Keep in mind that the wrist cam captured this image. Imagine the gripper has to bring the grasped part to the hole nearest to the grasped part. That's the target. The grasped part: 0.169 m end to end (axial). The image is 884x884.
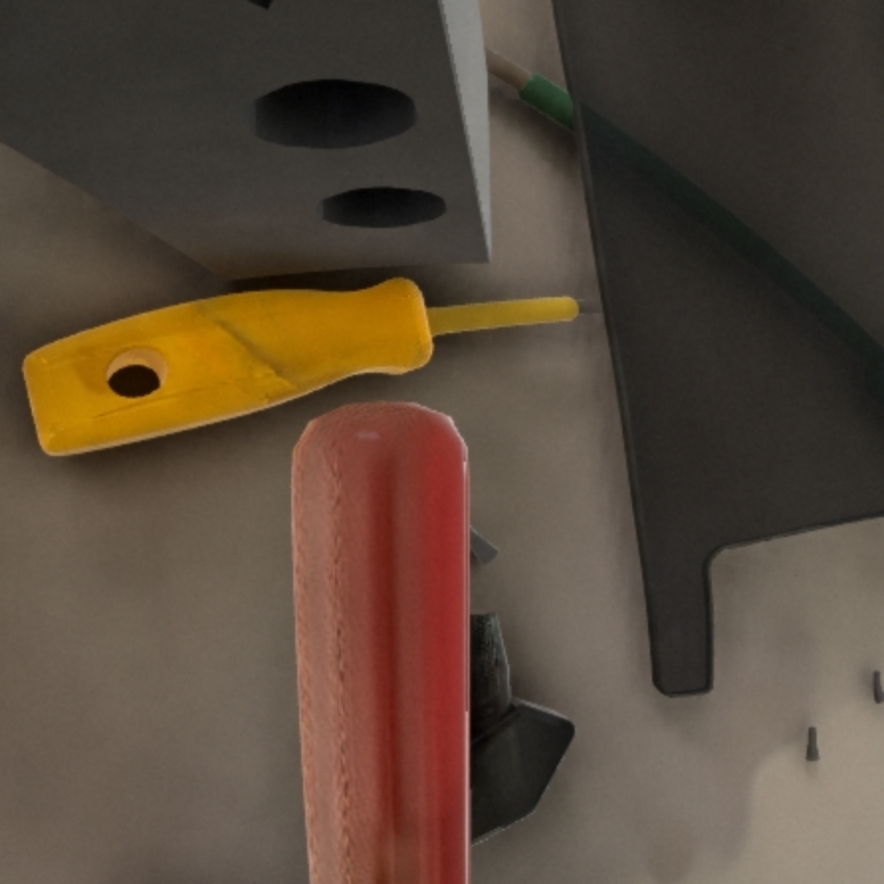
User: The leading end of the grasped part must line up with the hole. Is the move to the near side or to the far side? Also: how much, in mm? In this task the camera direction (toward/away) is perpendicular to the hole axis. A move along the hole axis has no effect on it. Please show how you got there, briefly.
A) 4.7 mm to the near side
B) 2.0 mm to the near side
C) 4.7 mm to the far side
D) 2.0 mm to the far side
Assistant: Leading end at [380, 401], hole at [330, 117]
Gap along the axis ≈ 34.1 mm
Pushed straight in, it lands at [379, 98]
Its miss has a component of 17.5 px to the near side
Scale that way ≈ 3.75 px/mm
Offset = 17.5 / 3.75 = 4.7 mm
Answer: C
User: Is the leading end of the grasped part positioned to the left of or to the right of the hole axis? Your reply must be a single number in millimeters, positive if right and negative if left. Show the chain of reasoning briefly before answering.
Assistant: Leading end at [380, 401], hole at [330, 117]
Gap along the axis ≈ 34.1 mm
Pushed straight in, it lands at [379, 98]
Its miss has a component of 49.0 px right
Scale that way ≈ 9.38 px/mm
Offset = 49.0 / 9.38 = 5.2 mm
Answer: 5.2
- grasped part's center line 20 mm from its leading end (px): [383, 595]
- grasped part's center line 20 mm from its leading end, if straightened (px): [383, 595]
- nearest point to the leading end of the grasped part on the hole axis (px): [329, 407]
